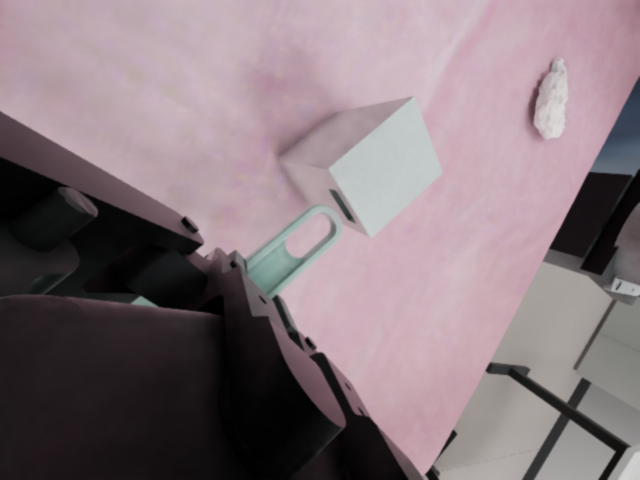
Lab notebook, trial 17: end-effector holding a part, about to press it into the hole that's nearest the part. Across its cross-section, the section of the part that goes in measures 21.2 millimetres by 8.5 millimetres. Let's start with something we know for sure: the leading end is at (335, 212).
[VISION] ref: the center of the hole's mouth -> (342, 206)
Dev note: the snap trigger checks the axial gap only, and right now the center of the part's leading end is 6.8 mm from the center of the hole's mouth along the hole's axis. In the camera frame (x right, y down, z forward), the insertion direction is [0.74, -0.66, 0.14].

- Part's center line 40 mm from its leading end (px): (270, 268)
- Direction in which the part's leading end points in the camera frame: [0.75, -0.65, 0.12]
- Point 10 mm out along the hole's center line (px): (327, 219)
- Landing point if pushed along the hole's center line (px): (345, 203)
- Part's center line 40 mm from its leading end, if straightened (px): (271, 268)

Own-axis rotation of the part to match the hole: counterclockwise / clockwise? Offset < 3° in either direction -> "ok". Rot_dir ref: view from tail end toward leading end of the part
Clockwise

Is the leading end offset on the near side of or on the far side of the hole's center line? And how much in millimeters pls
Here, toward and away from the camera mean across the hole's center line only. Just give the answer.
Near side, 6.9 mm

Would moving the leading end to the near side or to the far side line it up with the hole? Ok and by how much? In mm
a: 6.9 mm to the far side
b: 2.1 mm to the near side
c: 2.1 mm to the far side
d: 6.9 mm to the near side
a

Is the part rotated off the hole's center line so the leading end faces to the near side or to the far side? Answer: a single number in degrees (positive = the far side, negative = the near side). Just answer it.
-1
